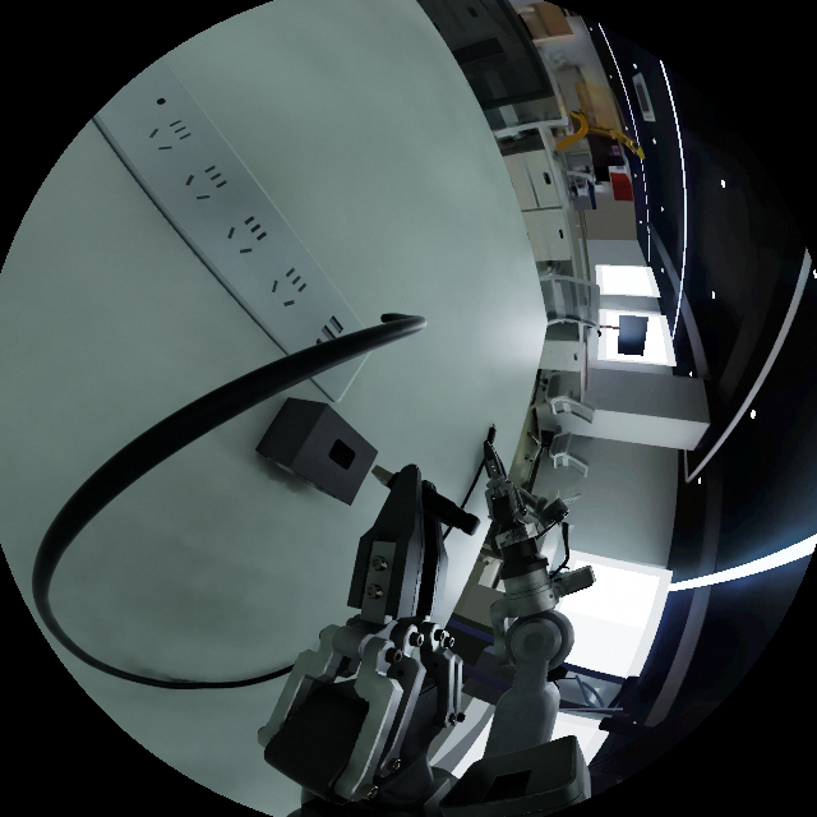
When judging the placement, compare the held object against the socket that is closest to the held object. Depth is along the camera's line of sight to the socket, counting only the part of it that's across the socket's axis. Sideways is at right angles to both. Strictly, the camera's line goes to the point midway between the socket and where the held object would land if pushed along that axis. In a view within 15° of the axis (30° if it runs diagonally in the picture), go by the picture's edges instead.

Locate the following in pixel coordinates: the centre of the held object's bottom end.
[379, 474]
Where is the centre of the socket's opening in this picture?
[342, 454]
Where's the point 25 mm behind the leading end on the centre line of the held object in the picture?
[418, 496]
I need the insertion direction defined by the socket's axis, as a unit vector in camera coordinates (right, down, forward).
[-0.80, -0.11, 0.59]
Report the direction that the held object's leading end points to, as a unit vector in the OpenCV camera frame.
[-0.72, -0.24, 0.65]
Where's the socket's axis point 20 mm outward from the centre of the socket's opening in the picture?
[368, 463]
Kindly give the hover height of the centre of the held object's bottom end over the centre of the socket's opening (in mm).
31.0 mm
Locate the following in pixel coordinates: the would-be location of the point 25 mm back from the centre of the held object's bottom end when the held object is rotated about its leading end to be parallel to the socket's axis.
[423, 488]
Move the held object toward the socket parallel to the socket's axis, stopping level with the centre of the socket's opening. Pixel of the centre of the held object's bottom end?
[337, 459]
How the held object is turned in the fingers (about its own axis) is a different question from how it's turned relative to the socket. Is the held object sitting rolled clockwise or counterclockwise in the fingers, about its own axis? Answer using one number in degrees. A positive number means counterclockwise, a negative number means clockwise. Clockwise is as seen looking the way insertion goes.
-7.6
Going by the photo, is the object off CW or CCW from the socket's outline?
It's off 7.3° CW.
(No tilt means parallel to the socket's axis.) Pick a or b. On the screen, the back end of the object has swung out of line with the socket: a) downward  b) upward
a
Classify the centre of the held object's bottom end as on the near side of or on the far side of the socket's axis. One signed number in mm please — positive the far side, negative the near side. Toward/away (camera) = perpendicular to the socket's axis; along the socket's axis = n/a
-2.7
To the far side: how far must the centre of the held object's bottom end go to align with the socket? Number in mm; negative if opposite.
2.7
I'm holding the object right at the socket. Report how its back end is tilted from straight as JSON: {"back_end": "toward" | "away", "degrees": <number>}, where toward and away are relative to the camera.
{"back_end": "toward", "degrees": 2.4}
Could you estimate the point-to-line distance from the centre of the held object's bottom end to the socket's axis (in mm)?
4.5 mm
